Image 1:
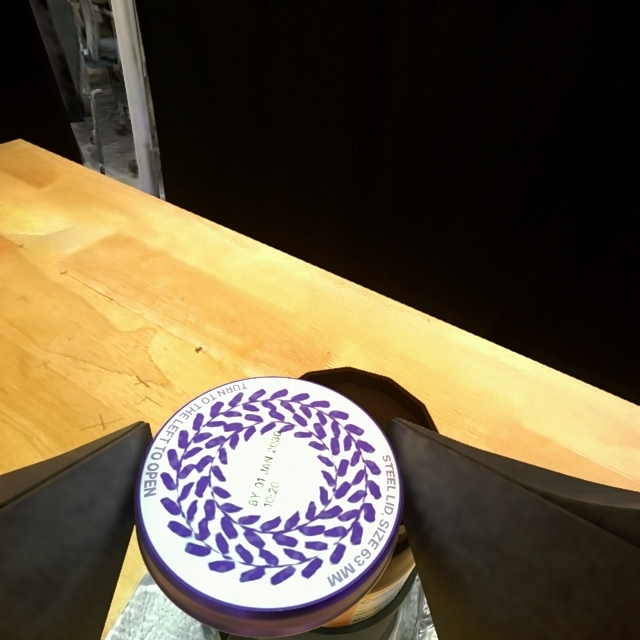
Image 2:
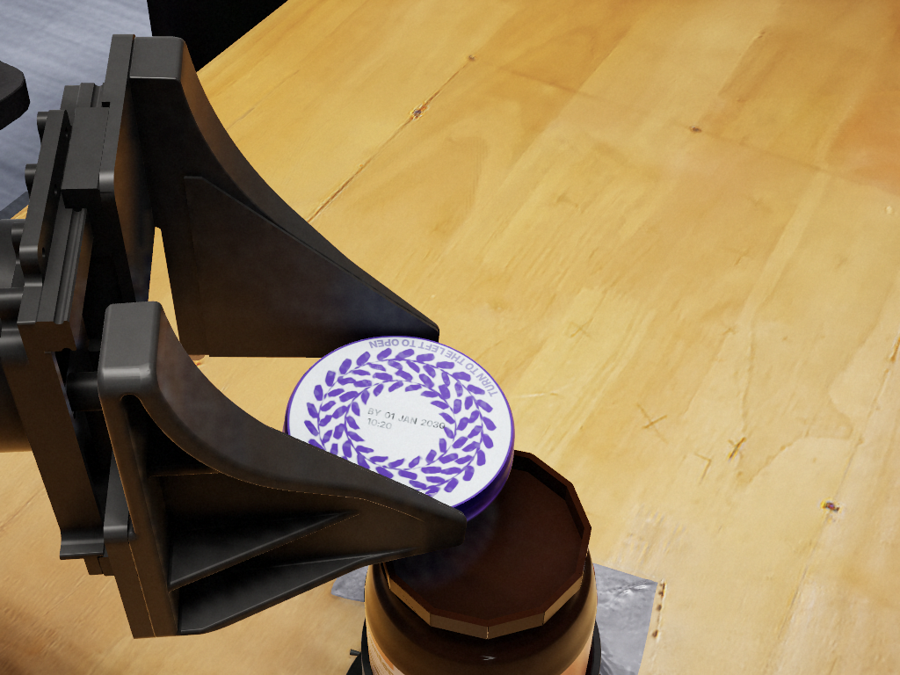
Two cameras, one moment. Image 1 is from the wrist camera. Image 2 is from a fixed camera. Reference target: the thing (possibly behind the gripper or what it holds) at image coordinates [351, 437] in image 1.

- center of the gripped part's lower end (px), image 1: [272, 488]
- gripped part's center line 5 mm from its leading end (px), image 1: [273, 477]
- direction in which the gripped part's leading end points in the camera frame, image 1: [-0.10, 0.79, 0.60]
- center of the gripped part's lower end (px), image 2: [398, 439]
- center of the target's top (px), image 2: [484, 528]
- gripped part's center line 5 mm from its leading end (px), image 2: [399, 428]
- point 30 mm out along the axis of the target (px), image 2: [487, 465]
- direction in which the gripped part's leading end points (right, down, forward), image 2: [-0.10, 0.66, 0.74]
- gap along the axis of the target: 12 mm
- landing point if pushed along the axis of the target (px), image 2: [400, 463]
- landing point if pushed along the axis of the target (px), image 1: [272, 507]
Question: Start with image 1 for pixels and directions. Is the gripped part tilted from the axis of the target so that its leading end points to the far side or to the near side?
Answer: near side
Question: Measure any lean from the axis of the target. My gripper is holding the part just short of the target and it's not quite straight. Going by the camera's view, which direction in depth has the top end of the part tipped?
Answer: Away from the camera
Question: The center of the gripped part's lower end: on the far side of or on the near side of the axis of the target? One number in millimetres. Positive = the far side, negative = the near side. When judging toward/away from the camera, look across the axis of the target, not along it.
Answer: -27
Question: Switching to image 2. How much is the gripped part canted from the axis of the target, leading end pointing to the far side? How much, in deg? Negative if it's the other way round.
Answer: 1
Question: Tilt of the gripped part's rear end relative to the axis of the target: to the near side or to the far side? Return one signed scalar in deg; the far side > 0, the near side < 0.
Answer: -1
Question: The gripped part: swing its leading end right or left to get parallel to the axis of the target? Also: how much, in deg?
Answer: right, 6°
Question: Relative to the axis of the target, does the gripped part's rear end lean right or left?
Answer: right
